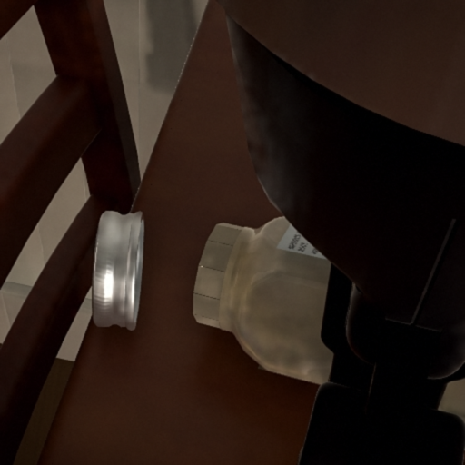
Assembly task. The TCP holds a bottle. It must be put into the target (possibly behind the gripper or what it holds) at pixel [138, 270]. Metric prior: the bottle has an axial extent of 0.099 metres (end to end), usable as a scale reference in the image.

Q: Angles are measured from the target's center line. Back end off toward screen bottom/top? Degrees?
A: Toward screen bottom, 9°
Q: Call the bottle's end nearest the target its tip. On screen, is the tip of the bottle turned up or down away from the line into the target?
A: up
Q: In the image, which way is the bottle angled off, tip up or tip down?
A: Tip up
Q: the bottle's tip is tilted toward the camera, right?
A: no
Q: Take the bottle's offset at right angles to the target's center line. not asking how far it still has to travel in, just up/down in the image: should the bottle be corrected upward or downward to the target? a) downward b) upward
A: a
